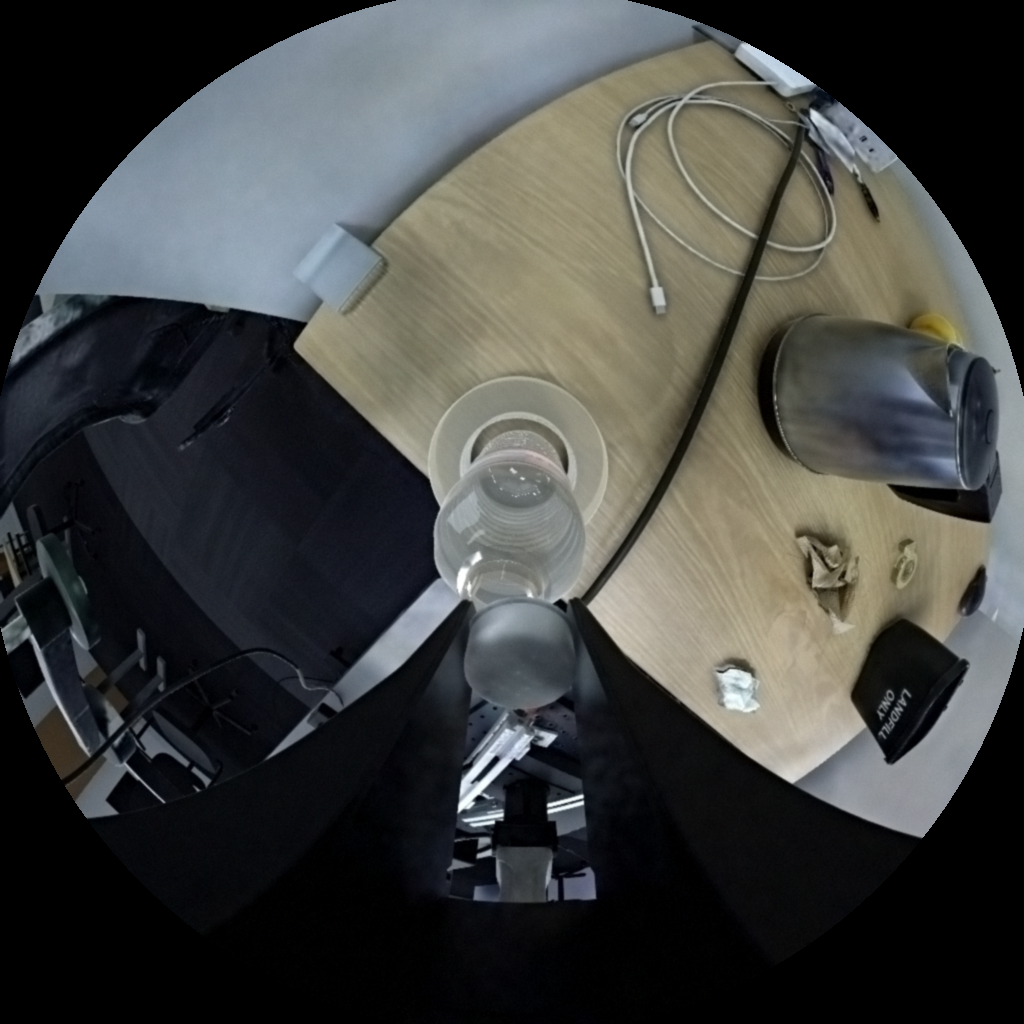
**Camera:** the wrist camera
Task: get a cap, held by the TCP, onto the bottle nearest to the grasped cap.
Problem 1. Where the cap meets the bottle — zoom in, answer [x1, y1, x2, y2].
[470, 540, 650, 720]
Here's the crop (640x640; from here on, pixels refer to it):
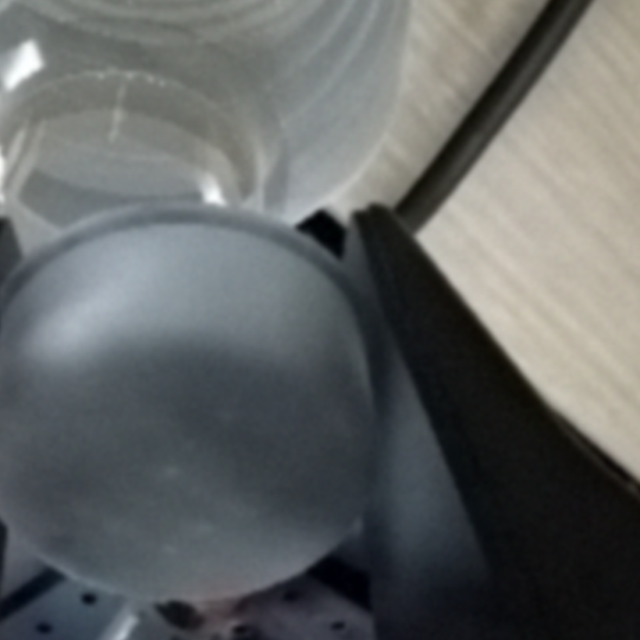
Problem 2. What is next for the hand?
Move the cap 6.2 mm left. Then slide it straight on.
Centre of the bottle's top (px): [111, 245]
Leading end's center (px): [181, 364]
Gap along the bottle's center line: 14.8 mm
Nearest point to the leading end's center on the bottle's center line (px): [96, 360]
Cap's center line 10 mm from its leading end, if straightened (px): [176, 459]
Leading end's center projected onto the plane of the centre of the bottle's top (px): [186, 249]
